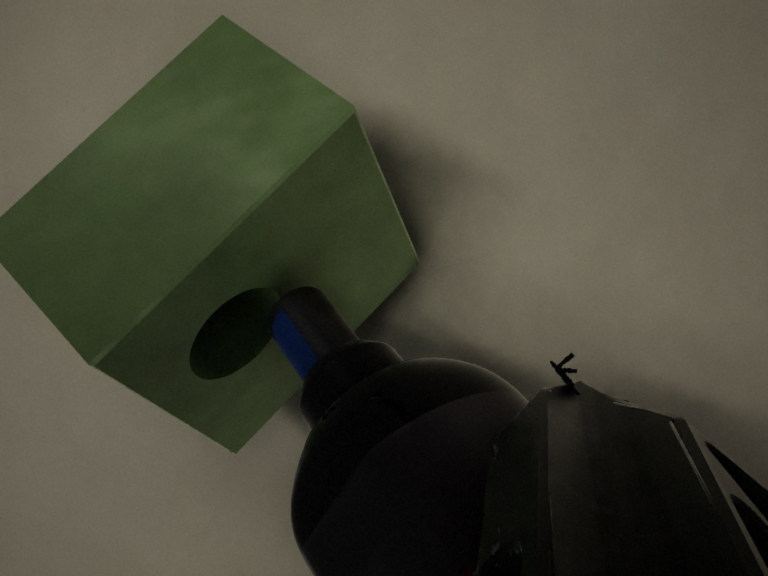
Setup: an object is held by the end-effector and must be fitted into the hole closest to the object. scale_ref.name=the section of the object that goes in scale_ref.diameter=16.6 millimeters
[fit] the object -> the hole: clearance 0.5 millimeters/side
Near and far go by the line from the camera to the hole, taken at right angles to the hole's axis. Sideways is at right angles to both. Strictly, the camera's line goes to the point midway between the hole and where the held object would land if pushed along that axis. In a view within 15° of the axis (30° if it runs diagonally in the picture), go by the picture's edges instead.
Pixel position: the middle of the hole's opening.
[237, 334]
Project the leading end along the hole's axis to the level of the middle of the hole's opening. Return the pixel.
[282, 299]
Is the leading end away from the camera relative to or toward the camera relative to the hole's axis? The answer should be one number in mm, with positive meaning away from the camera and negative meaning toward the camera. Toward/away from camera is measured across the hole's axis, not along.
+2
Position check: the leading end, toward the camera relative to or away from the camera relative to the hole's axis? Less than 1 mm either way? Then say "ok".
away
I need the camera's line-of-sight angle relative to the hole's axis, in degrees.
57.8°
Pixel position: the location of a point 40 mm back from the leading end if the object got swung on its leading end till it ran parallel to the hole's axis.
[485, 483]
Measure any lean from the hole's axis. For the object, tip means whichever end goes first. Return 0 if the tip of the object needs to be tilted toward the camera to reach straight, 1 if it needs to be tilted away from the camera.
0
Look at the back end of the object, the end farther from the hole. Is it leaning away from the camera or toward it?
Toward it
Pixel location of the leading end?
[295, 310]
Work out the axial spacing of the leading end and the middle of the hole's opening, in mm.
3 mm
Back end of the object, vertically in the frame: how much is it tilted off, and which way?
9.2°, down
